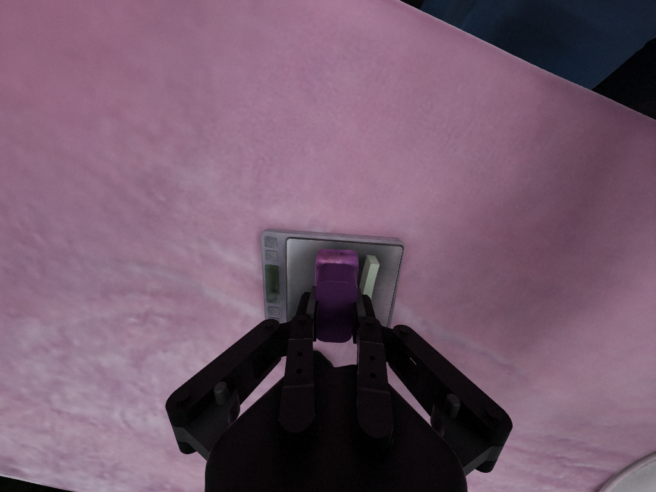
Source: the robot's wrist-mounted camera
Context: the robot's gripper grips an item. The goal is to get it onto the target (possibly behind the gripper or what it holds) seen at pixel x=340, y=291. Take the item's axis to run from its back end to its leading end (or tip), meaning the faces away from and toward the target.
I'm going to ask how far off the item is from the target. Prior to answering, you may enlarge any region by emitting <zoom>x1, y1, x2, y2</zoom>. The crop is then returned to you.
<zoom>170, 140, 430, 400</zoom>
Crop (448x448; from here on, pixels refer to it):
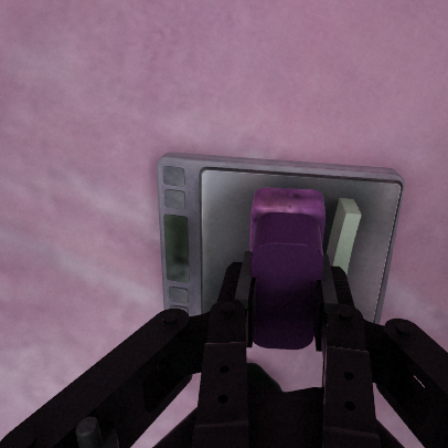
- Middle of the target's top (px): (294, 261)
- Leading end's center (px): (285, 241)
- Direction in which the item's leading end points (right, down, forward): [0.03, -0.49, 0.87]
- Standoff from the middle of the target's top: 0.0078 m
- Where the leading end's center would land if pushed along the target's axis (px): (285, 234)
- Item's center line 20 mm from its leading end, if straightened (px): (286, 262)
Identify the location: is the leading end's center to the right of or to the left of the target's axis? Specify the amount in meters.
0.0038 m left
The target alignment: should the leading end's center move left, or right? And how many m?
0.0038 m right
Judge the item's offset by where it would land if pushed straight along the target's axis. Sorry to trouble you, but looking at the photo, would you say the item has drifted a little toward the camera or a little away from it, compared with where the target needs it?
toward
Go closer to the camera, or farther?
Farther.
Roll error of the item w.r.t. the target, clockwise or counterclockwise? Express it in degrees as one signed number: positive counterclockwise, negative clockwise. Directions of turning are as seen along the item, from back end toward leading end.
1
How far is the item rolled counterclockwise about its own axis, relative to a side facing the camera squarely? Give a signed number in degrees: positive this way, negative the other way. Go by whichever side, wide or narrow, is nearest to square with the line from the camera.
-3
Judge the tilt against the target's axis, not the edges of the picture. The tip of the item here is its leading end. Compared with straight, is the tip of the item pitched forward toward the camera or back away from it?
The tip is pitched forward toward the camera.
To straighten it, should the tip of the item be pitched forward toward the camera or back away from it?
The tip should be pitched back away from the camera.
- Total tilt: 9 degrees
